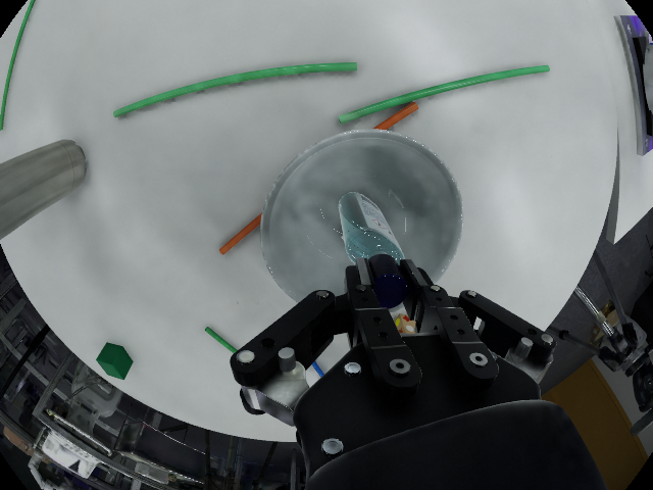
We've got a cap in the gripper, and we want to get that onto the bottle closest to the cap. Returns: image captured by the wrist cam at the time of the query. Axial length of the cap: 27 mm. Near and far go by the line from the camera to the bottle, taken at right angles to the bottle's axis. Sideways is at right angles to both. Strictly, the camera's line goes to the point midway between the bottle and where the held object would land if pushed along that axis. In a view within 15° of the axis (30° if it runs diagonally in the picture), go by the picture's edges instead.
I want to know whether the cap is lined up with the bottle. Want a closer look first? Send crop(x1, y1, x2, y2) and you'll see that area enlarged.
crop(330, 210, 440, 320)
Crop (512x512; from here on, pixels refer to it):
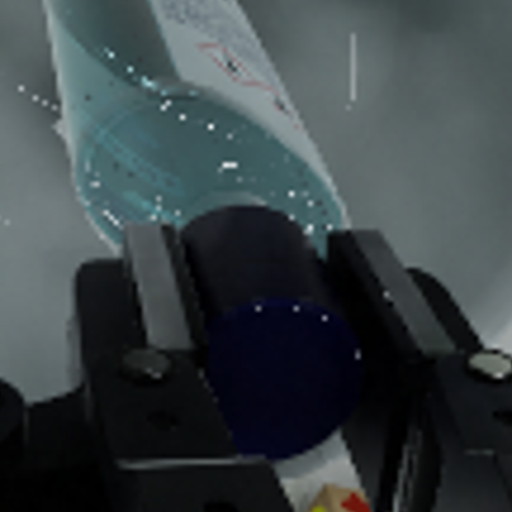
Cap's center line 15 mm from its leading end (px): [255, 338]
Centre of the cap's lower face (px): [236, 279]
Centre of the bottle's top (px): [226, 234]
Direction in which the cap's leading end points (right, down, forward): [0.02, -0.42, 0.91]
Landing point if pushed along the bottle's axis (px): [222, 237]
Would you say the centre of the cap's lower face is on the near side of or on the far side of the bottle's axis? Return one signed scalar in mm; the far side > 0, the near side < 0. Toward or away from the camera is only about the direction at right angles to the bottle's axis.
0
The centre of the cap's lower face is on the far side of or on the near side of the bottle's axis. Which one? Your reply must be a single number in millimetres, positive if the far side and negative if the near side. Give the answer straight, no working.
0
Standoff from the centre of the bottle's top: 11 mm
